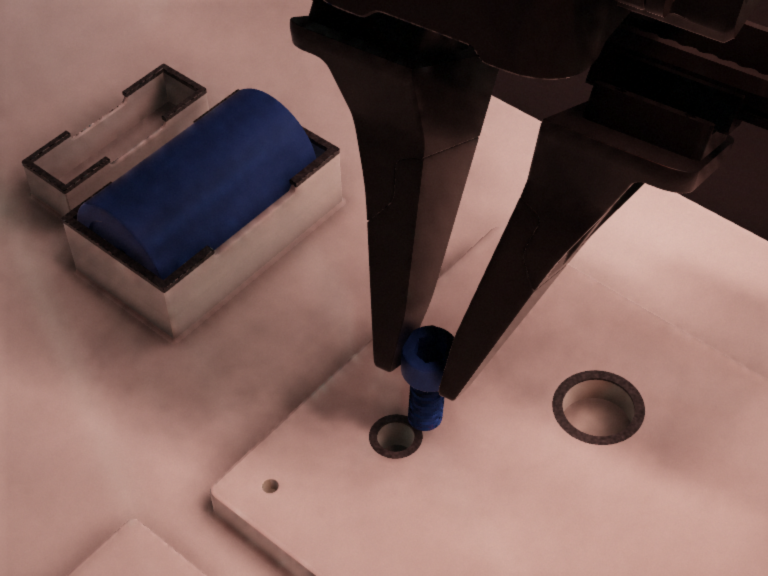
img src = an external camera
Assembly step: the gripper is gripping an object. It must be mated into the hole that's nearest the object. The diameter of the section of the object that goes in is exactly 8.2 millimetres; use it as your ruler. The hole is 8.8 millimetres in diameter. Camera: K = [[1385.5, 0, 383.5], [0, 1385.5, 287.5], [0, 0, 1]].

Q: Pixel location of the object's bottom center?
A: [425, 416]

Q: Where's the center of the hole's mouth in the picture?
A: [395, 436]

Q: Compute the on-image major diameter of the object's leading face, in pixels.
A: 35 px

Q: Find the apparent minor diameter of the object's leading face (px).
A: 29 px

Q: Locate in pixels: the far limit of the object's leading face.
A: [424, 402]

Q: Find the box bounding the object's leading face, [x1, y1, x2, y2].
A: [407, 402, 442, 431]

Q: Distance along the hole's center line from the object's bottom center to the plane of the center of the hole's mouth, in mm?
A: 4 mm

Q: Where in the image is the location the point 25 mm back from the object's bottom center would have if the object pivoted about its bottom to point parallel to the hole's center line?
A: [424, 350]

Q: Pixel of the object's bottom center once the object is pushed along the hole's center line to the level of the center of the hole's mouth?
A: [425, 426]

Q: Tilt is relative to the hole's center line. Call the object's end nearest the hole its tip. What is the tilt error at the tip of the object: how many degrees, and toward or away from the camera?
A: 3° away from the camera

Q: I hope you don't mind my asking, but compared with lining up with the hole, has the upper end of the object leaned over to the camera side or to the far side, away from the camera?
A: Camera side

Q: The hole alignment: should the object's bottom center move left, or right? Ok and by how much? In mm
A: left, 7 mm

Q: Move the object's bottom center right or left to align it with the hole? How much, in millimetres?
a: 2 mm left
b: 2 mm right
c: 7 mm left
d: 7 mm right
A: c

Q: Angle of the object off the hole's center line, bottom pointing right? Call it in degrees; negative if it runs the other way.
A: -3

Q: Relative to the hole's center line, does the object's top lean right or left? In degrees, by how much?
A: right, 3°

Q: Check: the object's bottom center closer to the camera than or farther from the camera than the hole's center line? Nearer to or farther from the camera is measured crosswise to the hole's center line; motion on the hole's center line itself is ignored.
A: farther

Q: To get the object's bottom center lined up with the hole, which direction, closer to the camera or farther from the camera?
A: closer
